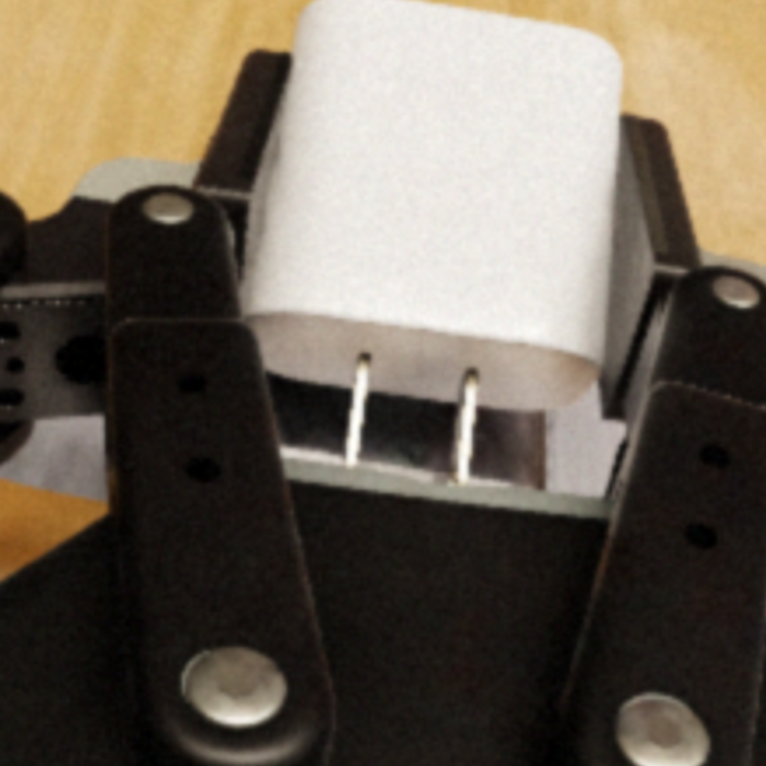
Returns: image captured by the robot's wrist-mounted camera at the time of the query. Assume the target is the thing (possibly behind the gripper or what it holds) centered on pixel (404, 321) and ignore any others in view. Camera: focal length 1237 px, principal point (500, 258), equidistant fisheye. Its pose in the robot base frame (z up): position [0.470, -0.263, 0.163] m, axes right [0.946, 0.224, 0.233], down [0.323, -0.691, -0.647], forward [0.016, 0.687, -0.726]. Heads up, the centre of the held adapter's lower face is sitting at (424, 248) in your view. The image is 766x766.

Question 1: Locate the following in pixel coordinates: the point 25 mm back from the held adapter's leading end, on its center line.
(447, 168)

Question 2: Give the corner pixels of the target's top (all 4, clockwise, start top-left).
(288, 177), (540, 221), (541, 488), (241, 443)

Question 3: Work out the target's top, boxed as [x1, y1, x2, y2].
[241, 177, 541, 488]

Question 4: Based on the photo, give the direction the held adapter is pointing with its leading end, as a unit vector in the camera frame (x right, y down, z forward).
[-0.16, 0.36, 0.92]

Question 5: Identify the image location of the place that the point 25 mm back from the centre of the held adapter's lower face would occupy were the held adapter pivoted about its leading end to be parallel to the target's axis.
(464, 112)

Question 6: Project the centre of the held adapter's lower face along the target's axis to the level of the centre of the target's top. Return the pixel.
(409, 301)

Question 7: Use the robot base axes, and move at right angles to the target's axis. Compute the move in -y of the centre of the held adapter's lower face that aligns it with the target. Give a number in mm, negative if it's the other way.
4

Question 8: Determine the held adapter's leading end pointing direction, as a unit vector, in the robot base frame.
[-0.02, 0.34, -0.94]

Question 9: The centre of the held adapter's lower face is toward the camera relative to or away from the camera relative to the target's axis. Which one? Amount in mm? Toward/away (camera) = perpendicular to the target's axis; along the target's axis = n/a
away, 4 mm

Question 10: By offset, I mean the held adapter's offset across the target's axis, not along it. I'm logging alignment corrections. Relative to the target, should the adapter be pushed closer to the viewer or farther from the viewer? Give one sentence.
It should be pushed closer to the viewer.

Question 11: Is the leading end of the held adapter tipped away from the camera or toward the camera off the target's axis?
away

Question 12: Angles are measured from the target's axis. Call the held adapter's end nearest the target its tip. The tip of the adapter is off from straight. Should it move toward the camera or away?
toward

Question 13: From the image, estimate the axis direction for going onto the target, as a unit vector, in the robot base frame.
[0.00, 0.00, -1.00]
